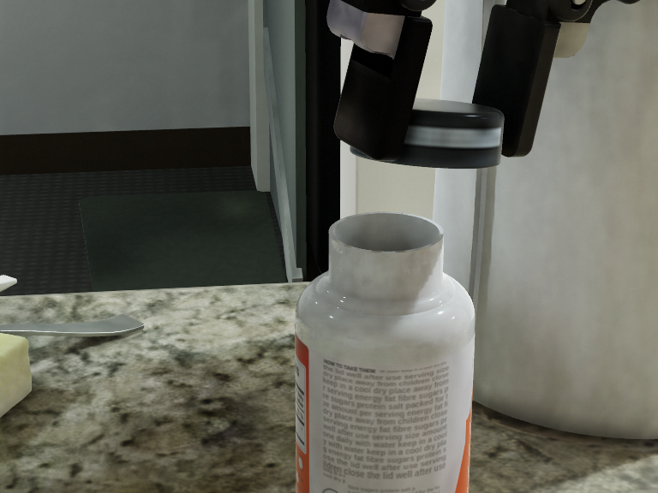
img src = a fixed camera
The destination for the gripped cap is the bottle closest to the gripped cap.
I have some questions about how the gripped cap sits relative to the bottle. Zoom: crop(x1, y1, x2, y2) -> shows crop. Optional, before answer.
crop(310, 40, 590, 320)
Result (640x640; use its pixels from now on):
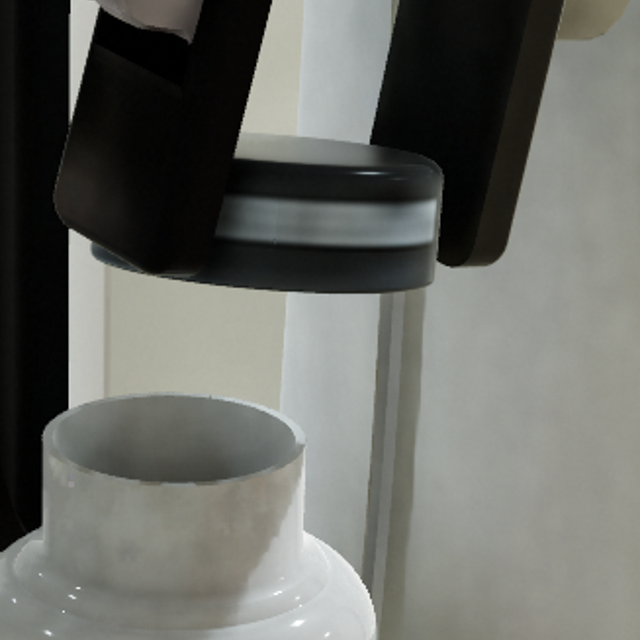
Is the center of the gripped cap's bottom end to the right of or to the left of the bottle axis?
right
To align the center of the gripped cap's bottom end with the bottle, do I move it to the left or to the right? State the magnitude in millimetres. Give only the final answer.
left, 10 mm
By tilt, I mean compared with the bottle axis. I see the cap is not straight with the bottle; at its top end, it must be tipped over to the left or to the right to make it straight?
It must be tipped to the left.
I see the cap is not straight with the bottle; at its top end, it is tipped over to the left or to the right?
It is tipped to the right.
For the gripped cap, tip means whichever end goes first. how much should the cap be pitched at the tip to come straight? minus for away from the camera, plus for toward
-11.2°
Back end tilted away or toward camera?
away
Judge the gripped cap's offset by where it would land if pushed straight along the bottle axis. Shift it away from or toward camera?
Away
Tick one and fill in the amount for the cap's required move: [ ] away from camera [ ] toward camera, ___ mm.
Away from camera, 3 mm
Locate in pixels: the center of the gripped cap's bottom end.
(261, 268)
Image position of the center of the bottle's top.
(173, 437)
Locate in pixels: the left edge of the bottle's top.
(41, 435)
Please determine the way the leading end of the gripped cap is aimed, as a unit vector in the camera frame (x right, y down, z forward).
[-0.07, 0.98, 0.18]
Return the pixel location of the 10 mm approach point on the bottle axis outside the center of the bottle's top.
(175, 359)
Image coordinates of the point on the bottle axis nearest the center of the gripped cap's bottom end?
(176, 259)
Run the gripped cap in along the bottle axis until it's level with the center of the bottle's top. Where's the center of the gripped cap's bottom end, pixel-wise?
(257, 448)
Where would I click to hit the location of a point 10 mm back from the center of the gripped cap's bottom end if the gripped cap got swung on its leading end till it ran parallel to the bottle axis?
(263, 186)
